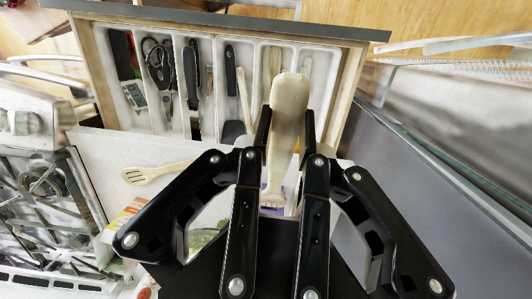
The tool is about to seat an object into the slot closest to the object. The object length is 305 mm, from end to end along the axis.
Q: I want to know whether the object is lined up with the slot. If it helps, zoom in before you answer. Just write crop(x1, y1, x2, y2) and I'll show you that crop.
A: crop(230, 150, 330, 250)
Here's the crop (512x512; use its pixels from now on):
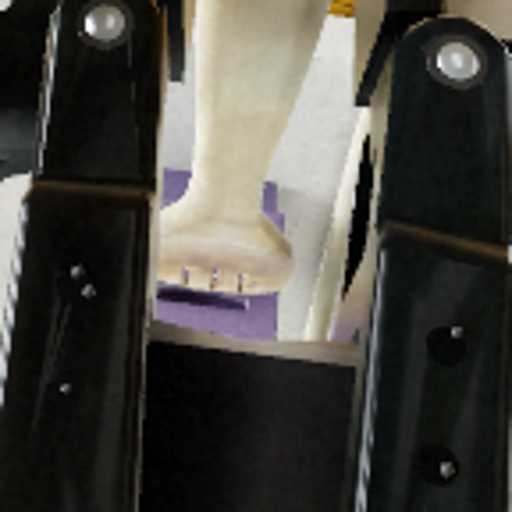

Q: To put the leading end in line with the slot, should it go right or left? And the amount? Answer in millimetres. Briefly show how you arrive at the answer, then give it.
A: Leading end at (212,287), slot at (187,293)
Gap along the axis ≈ 7.6 mm
Pushed straight in, it lands at (211,291)
Its miss has a component of 24.2 px right
Scale that way ≈ 2.61 px/mm
Offset = 24.2 / 2.61 = 9.3 mm
So: Left, 9.3 mm
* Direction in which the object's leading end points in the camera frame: [-0.02, 0.49, 0.87]
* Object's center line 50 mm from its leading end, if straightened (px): (220,250)
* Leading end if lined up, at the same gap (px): (188,288)
